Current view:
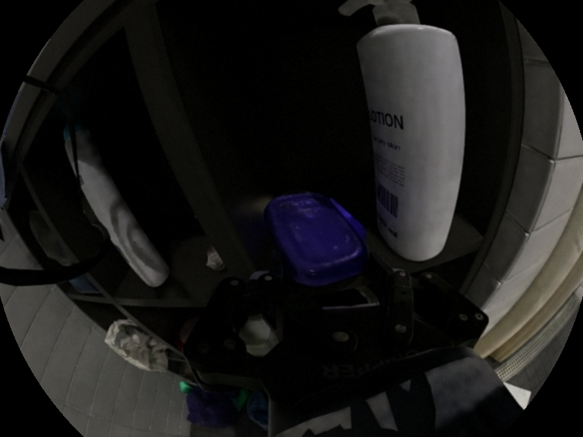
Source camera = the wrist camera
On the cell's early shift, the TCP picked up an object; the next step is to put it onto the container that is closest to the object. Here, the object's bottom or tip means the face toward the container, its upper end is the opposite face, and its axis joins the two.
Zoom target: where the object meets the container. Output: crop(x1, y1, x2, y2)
crop(180, 100, 440, 360)
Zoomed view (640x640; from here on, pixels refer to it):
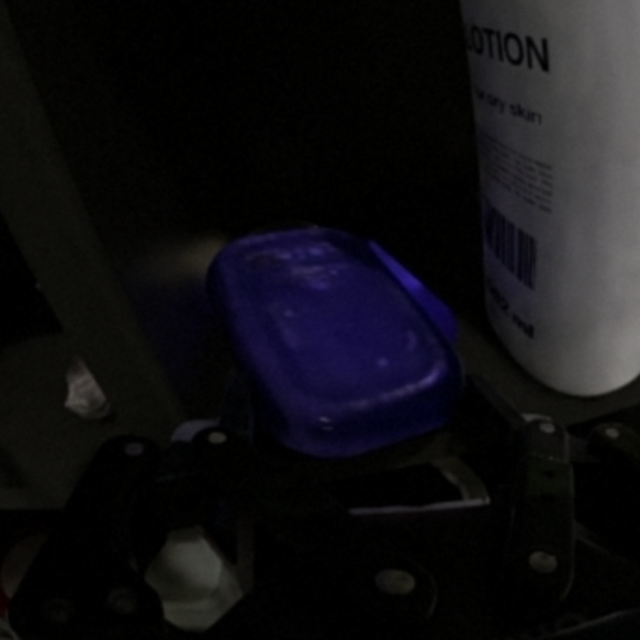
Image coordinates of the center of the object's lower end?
(324, 325)
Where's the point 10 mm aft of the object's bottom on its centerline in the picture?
(327, 303)
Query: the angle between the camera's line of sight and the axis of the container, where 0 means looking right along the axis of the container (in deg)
53.4°
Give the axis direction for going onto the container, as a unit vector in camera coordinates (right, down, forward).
[0.24, 0.80, 0.55]
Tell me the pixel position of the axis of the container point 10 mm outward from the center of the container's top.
(331, 283)
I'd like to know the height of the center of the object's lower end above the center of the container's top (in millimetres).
15 mm
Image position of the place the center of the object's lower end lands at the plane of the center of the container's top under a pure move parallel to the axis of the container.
(331, 354)
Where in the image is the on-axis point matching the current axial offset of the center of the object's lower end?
(329, 274)
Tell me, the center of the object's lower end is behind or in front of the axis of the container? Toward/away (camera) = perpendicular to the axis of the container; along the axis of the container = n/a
In front
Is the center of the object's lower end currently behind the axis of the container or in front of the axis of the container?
In front
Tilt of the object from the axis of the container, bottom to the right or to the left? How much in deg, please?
Left, 15.7°
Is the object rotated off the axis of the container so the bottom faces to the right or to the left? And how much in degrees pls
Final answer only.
Left, 15.7°
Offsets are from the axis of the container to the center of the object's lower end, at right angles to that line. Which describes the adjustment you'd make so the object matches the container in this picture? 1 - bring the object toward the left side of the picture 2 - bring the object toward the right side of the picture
2
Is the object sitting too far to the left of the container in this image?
Yes
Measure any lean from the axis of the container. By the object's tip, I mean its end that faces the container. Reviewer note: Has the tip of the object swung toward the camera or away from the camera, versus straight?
The tip has swung 3.5° away from the camera.
